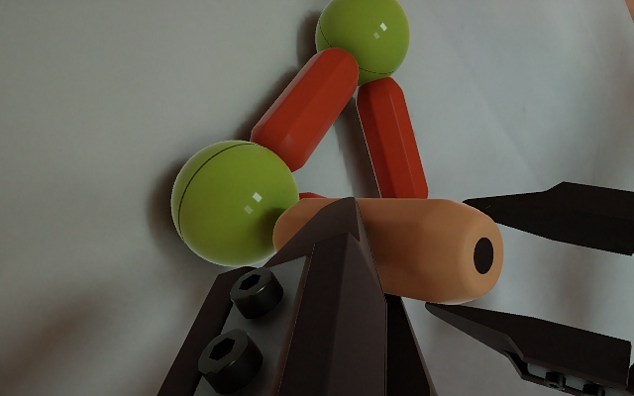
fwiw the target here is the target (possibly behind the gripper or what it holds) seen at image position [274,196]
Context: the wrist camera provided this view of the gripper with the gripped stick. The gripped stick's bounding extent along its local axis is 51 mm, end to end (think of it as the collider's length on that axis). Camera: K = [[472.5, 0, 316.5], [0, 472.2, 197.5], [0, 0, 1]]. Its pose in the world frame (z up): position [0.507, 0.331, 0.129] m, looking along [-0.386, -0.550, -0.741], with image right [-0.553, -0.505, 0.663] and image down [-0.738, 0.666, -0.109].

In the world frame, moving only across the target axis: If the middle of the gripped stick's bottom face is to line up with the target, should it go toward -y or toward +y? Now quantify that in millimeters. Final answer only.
-y, 5 mm

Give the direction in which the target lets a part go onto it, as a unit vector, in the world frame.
[0.00, 0.00, -1.00]

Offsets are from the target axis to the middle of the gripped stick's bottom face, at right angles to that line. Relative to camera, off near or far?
Far

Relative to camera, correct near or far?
Near

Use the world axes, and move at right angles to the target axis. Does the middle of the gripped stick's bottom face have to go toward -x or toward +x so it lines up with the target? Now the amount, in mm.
+x, 9 mm

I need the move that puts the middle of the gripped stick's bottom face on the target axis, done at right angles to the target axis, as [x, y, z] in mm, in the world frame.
[8.8, -5.2, 0.0]

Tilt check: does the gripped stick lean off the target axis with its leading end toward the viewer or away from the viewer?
away

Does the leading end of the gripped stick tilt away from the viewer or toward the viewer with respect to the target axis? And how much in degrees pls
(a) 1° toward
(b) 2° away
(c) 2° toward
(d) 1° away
b
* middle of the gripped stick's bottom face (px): (293, 235)
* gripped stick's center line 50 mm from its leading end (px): (481, 255)
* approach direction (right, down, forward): [-0.66, 0.11, 0.74]
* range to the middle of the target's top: 11.8 cm
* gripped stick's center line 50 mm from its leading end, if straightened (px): (483, 220)
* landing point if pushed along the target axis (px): (283, 236)
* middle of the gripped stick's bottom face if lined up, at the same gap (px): (283, 194)
